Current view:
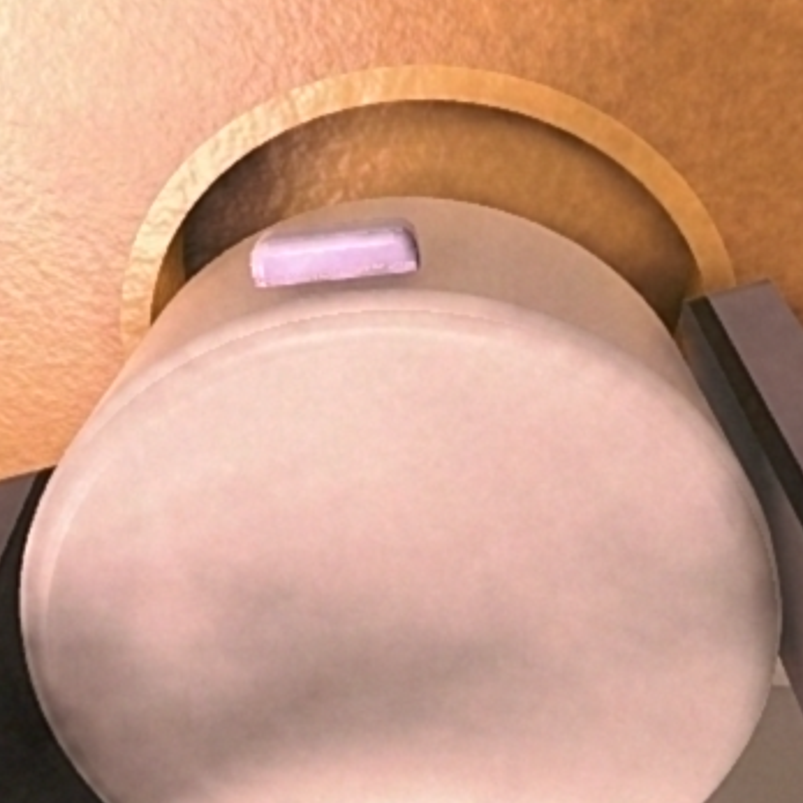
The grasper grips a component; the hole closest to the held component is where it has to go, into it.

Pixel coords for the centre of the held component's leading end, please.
(412, 493)
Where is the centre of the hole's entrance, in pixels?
(431, 373)
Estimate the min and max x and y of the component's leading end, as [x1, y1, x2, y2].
[115, 195, 705, 722]
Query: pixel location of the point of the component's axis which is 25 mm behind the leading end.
(404, 657)
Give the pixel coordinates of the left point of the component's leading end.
(114, 477)
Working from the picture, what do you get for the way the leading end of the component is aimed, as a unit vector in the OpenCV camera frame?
[-0.02, -0.48, 0.88]
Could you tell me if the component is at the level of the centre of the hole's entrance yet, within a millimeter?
No
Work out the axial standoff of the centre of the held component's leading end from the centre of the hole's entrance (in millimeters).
14.3 mm
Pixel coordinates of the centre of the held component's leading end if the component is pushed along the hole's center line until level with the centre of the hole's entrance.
(418, 400)
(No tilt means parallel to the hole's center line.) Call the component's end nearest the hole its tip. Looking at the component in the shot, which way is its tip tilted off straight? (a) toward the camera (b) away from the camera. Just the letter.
b
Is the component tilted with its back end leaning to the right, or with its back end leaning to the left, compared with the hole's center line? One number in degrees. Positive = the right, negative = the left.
1
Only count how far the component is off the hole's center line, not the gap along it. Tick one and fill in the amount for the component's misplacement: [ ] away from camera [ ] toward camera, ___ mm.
Away from camera, 3.4 mm
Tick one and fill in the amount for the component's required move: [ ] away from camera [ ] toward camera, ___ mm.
Toward camera, 3.4 mm
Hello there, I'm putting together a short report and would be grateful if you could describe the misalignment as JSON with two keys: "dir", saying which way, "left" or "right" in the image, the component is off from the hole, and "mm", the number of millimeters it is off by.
{"dir": "left", "mm": 1.2}
